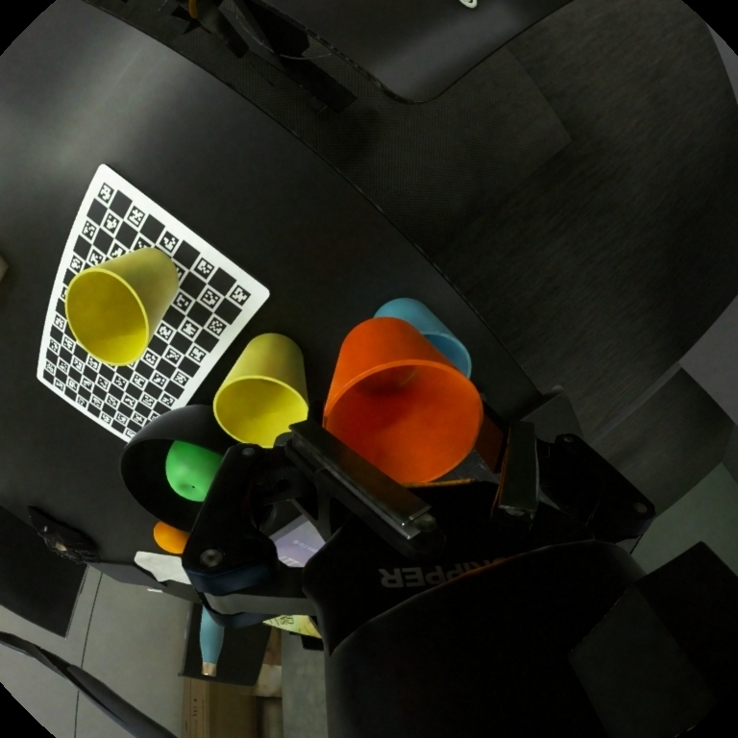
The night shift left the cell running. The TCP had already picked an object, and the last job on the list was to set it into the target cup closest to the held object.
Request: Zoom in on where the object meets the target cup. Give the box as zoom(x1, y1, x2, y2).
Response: zoom(160, 160, 520, 520)
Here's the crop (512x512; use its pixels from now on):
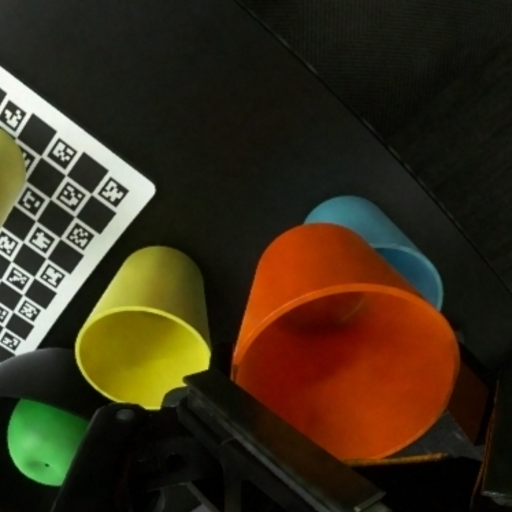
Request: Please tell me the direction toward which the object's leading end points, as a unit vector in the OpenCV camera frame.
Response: [-0.09, -0.48, 0.87]
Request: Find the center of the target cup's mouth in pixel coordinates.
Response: (372, 309)
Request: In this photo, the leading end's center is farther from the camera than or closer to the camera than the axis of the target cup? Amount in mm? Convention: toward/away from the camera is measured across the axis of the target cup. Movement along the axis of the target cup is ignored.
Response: 32 mm closer
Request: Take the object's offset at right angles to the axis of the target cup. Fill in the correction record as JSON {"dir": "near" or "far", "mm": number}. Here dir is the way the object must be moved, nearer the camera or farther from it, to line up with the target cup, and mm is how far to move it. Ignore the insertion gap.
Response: {"dir": "far", "mm": 32}
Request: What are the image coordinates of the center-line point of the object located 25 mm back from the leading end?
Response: (324, 305)
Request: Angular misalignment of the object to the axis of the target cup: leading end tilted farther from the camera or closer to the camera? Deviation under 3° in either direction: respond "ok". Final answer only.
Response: farther
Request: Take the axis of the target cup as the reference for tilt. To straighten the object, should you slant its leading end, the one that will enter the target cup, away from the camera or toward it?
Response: toward
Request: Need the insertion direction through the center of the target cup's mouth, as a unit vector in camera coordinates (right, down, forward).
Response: [-0.10, -0.58, 0.81]
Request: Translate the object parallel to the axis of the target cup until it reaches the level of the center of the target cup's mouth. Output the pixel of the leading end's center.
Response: (316, 273)
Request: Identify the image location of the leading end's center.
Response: (317, 279)
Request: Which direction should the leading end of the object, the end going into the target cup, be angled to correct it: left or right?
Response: right
